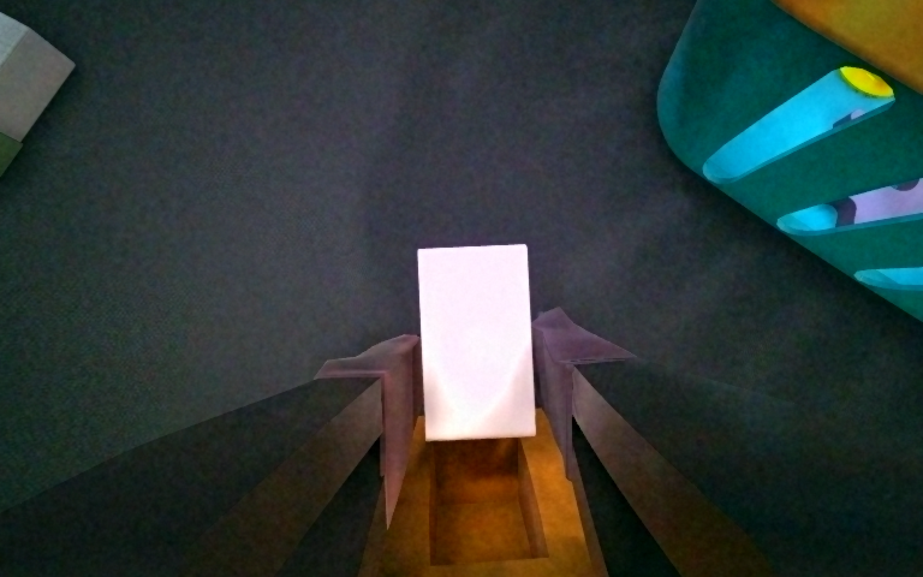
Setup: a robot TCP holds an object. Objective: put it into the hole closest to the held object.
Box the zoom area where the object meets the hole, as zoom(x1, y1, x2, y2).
zoom(210, 7, 780, 577)
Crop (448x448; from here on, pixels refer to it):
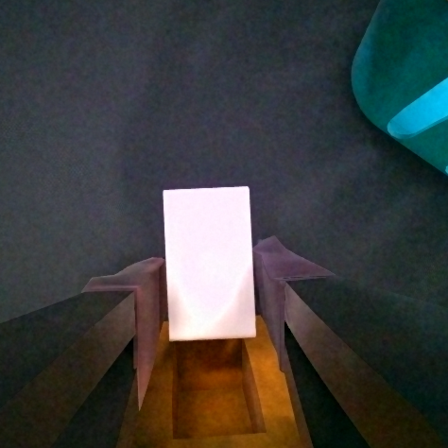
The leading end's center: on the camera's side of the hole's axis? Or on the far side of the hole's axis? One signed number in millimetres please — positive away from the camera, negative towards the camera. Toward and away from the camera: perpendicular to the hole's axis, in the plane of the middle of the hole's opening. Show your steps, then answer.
Leading end at [209, 323], hole at [213, 377]
Gap along the axis ≈ 11.7 mm
Pushed straight in, it lands at [211, 356]
Its miss has a component of 21.1 px away from the camera
Scale that way ≈ 2.4 px/mm
Offset = 21.1 / 2.4 = 8.8 mm
So: 8.8
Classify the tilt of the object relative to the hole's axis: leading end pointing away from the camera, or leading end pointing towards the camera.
towards
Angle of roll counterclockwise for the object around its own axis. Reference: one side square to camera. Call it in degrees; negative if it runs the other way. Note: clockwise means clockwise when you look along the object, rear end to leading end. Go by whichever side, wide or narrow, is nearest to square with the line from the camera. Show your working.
Across its leading end, its midline runs from [173, 325] to [246, 321]
Square to the camera, that would run from [173, 324] to [246, 321]
So it's rolled about 2° counterclockwise
So: 2
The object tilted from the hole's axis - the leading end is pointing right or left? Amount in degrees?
0°
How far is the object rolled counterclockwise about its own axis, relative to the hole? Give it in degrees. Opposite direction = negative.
-1
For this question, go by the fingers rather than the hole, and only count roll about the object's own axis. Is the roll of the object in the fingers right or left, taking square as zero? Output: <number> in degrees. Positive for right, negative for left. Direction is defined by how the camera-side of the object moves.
4
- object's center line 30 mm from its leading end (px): [205, 220]
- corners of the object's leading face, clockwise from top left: [176, 312], [238, 309], [256, 339], [169, 343]
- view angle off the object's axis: 77°
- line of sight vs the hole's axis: 48°
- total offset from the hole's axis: 8.8 mm
